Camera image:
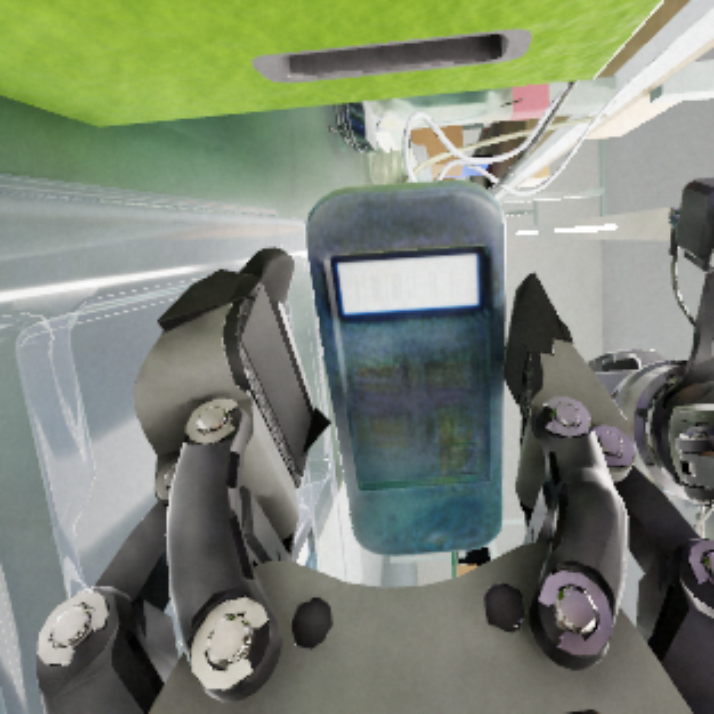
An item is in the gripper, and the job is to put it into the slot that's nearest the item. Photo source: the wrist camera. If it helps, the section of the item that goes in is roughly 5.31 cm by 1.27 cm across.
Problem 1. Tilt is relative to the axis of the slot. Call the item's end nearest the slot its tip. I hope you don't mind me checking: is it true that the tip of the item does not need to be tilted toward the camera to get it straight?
Yes

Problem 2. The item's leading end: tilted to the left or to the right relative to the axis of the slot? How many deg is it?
0°

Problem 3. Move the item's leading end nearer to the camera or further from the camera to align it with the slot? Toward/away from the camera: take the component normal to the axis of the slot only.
Nearer

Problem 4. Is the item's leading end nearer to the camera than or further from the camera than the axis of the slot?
Further

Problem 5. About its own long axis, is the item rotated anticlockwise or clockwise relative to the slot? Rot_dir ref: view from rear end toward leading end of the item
Clockwise

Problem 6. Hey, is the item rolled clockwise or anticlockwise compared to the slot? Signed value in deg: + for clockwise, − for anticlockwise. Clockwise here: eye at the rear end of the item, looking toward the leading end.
4
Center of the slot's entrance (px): (391, 58)
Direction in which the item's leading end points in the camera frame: [-0.06, -0.93, -0.37]
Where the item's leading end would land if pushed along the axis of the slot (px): (392, 64)
